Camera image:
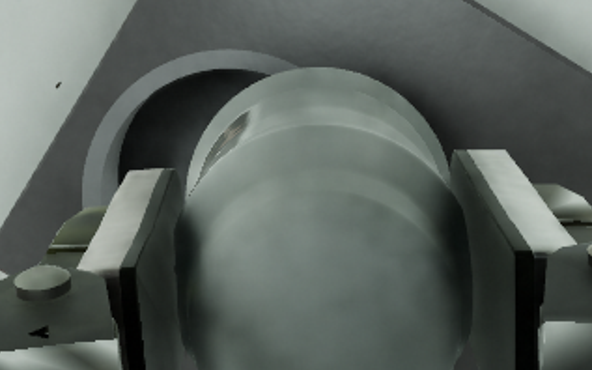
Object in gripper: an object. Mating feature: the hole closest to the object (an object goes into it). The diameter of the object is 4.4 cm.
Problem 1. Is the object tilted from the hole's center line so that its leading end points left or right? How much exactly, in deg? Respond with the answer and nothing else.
1° right

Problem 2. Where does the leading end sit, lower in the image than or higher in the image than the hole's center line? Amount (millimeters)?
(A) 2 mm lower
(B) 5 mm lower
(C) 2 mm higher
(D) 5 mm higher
C

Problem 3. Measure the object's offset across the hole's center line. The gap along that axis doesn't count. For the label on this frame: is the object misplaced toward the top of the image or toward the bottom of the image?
Top

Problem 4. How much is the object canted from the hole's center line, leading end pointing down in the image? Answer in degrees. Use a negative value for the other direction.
0

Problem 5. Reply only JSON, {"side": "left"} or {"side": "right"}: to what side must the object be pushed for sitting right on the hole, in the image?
{"side": "left"}

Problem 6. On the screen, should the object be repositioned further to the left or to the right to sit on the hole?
It should be repositioned further to the left.
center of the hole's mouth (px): (228, 197)
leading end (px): (317, 197)
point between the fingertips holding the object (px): (319, 235)
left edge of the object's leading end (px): (187, 195)
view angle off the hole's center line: 12°
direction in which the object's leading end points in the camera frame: [0.08, -0.11, 0.99]

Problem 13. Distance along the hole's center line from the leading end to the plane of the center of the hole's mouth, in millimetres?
Unclear when looking along the axis: about 0 to 16 mm. A side view would help.
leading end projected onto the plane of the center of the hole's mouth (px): (316, 190)
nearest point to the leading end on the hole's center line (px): (226, 205)
